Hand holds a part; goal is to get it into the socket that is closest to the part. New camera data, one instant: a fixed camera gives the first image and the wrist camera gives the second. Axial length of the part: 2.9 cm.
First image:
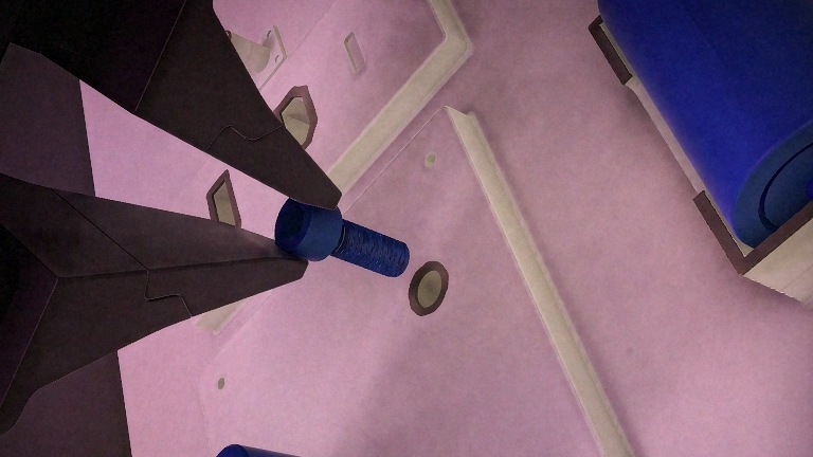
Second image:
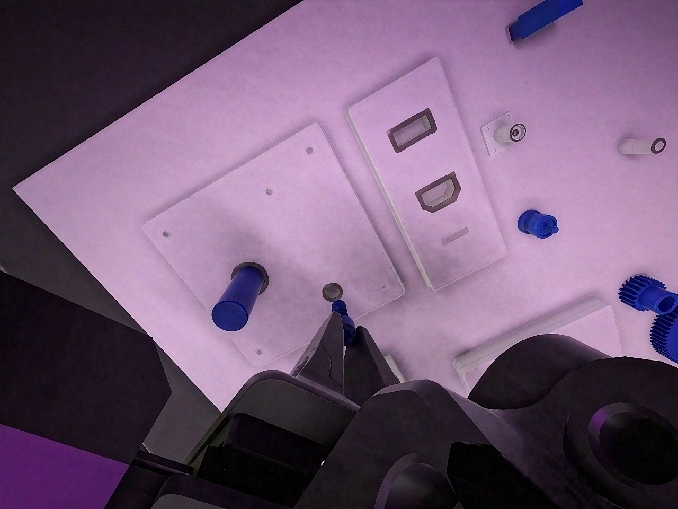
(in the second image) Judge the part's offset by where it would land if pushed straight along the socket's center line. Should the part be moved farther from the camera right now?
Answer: No

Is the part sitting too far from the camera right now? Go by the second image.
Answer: Yes

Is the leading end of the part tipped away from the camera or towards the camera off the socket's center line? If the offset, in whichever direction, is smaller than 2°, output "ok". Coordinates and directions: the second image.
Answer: ok
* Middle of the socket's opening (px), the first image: (427, 288)
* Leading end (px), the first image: (397, 259)
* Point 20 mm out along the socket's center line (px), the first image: (359, 265)
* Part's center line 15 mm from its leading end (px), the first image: (343, 241)
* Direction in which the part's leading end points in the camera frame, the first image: [0.74, 0.28, 0.61]
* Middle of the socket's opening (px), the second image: (332, 292)
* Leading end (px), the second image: (338, 305)
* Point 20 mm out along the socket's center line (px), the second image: (334, 309)
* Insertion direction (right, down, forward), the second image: [-0.07, -0.33, 0.94]
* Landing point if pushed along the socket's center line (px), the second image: (337, 296)
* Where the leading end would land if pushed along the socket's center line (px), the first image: (436, 273)

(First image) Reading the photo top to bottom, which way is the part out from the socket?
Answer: Toward the top

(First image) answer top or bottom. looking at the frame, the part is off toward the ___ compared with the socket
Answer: top
